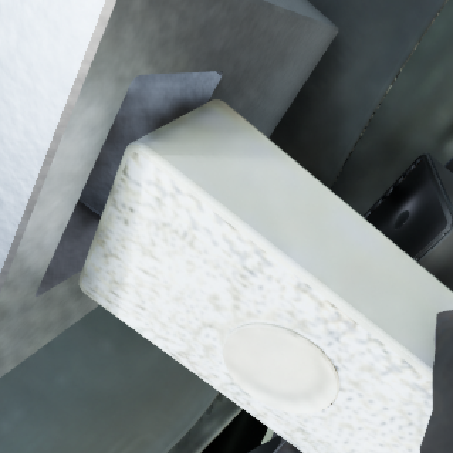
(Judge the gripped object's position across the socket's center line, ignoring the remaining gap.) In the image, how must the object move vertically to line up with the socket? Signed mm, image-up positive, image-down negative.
+0.6 mm

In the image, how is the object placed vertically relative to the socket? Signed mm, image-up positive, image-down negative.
-0.6 mm

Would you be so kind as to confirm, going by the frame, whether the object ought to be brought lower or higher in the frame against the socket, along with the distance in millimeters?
Higher, 0.6 mm

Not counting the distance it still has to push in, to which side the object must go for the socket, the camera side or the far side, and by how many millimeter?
To the camera side, 2.8 mm.

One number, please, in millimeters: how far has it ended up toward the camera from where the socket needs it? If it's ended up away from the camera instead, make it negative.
-2.8 mm

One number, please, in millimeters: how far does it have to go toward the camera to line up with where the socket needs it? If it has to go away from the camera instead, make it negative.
+2.8 mm
